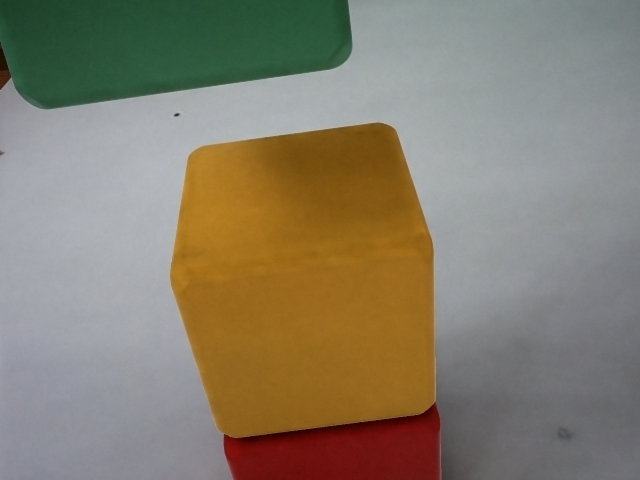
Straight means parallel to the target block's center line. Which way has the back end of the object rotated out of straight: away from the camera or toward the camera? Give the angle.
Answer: Away from the camera, 12°
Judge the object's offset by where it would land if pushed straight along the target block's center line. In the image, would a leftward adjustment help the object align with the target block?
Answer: No
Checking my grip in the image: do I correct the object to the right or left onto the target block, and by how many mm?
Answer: Right, 12.1 mm
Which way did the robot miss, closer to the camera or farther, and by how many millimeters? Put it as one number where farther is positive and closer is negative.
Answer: -3.5 mm
